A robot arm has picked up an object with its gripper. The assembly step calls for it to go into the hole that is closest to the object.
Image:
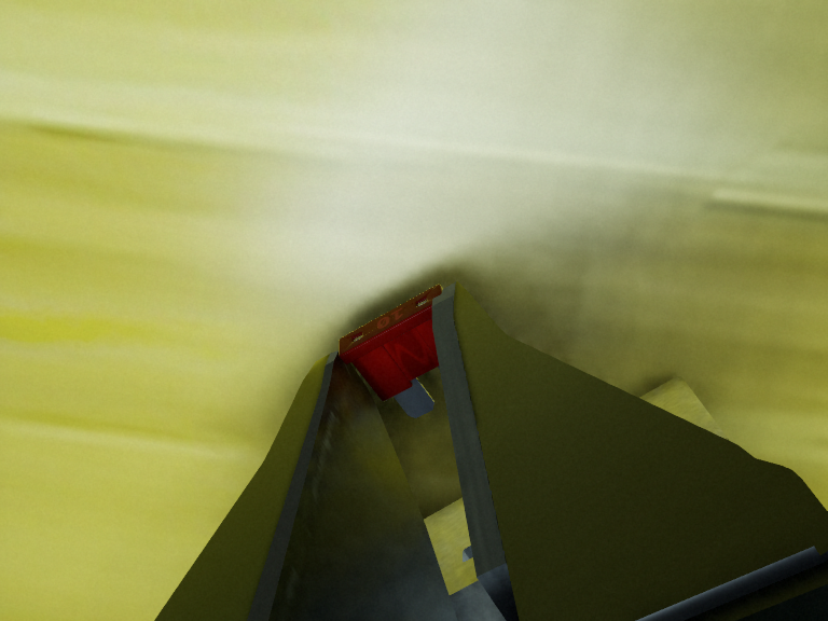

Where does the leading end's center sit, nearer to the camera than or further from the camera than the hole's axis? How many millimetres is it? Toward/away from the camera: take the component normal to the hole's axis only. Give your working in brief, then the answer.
Leading end at (448, 401), hole at (509, 530)
Gap along the axis ≈ 23.3 mm
Pushed straight in, it lands at (520, 505)
Its miss has a component of 13.8 px further from the camera
Scale that way ≈ 2.66 px/mm
Offset = 13.8 / 2.66 = 5.2 mm
Answer: Further, 5.2 mm
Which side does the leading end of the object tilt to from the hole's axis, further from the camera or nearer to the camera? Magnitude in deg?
Further, 18°
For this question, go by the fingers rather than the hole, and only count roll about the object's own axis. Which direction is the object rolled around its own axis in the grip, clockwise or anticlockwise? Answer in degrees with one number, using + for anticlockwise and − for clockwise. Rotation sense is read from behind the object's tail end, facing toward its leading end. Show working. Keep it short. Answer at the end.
Across its leading end, its midline runs from (412, 419) to (484, 382)
Square in the fingers, that would run from (412, 419) to (484, 381)
So it's rolled about 0°
Answer: 0
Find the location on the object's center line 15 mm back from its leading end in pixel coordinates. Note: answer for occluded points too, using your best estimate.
(403, 339)
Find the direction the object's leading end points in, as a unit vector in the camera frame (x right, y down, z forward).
[0.51, 0.72, 0.47]
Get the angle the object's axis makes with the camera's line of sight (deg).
55°
